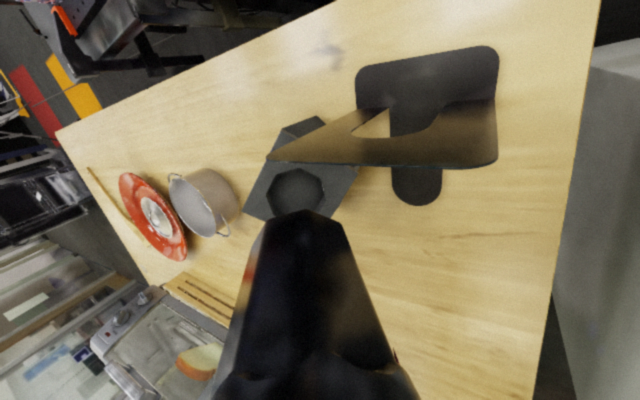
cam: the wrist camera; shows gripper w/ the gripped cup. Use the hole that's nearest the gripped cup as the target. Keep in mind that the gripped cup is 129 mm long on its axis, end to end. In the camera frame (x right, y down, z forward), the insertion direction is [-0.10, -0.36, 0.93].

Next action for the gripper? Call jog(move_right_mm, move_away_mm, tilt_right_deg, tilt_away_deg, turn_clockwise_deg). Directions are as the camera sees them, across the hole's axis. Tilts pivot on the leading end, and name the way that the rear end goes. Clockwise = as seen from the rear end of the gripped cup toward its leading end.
jog(-1.5, 8.6, 0, -11, 0)
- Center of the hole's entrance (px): (296, 197)
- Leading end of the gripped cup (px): (301, 247)

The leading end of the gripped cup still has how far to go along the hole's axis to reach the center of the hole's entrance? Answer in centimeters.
Can't tell exactly from this far: about 9.7 to 12.3 cm. A closer look would settle it.
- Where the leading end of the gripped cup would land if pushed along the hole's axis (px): (297, 188)
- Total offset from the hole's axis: 0.9 cm
